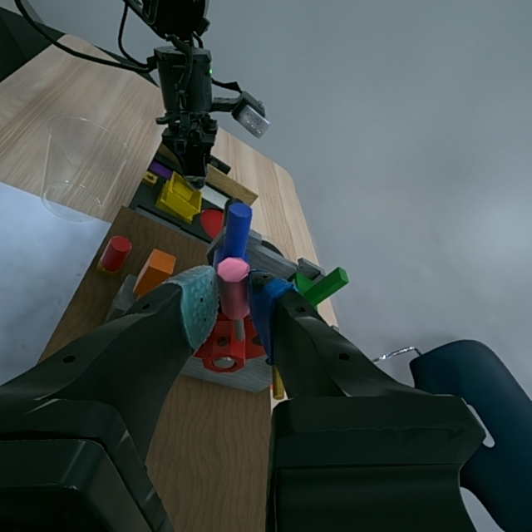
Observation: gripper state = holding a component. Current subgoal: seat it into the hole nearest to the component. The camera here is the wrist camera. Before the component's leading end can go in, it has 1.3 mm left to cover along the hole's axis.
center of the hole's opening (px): (222, 341)
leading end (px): (239, 338)
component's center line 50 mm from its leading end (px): (233, 281)
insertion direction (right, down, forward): [0.00, 0.70, 0.72]
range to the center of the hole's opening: 15.9 cm
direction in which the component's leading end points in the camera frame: [-0.03, 0.64, 0.77]
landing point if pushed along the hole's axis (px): (239, 339)

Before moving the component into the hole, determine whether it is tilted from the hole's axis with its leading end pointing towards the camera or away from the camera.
away

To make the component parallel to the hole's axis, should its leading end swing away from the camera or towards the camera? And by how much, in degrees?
towards, 5°

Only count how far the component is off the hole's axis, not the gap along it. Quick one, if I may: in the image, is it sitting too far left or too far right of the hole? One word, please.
right

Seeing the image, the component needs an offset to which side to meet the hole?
The left

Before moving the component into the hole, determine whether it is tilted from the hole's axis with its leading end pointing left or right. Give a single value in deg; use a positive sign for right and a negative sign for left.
-1
